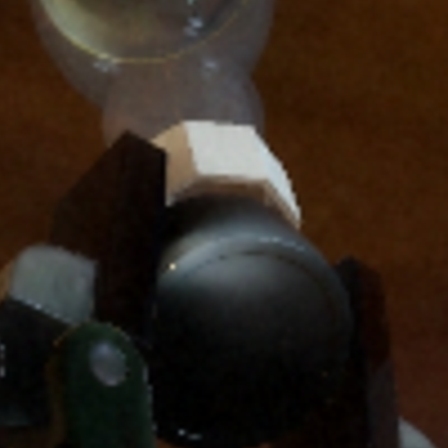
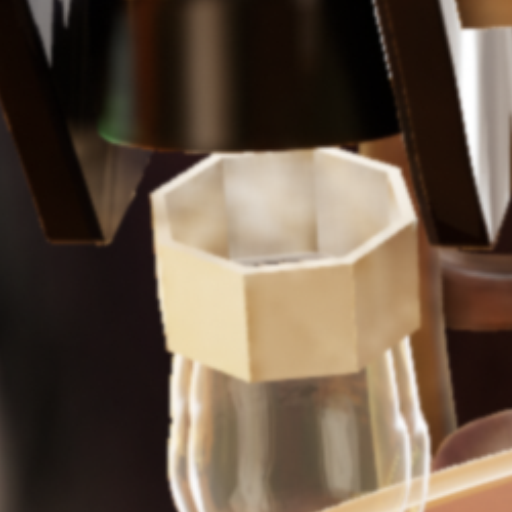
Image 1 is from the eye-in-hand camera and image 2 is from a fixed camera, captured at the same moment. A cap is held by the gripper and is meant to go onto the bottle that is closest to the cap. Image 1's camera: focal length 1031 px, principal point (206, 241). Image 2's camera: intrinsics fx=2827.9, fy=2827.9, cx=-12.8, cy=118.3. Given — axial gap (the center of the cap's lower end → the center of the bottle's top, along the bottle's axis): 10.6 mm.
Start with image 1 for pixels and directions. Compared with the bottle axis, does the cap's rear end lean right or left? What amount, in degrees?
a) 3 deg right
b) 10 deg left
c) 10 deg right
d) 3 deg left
c
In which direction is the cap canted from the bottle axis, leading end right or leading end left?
left
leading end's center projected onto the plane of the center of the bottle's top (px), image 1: (195, 250)
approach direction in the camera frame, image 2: [0.10, 0.89, 0.45]
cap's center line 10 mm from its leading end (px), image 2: (253, 37)
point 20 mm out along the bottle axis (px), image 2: (271, 40)
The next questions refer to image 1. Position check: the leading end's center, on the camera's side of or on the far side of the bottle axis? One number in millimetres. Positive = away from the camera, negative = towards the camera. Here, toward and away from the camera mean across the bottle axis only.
0.9
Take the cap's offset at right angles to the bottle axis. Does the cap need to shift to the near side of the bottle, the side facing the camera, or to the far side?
near
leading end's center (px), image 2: (257, 130)
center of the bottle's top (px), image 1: (212, 241)
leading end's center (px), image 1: (206, 295)
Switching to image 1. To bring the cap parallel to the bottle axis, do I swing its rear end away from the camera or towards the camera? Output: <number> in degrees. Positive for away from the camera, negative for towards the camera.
16
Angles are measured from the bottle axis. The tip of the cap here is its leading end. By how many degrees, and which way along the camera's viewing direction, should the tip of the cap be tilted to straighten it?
16° toward the camera
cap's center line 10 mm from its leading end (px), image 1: (225, 326)
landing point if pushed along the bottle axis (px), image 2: (262, 216)
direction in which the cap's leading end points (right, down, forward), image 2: [0.06, 0.99, 0.15]
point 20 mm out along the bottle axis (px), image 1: (235, 332)
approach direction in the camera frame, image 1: [-0.17, -0.67, 0.72]
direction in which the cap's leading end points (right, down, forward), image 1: [-0.27, -0.41, 0.87]
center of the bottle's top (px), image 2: (281, 205)
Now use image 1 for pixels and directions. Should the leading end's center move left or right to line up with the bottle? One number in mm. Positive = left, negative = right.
-2.9
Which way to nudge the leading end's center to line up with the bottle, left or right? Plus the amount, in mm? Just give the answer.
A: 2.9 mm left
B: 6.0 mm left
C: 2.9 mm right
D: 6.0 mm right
C
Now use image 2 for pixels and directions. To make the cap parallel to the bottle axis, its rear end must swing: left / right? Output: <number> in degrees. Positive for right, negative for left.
-1
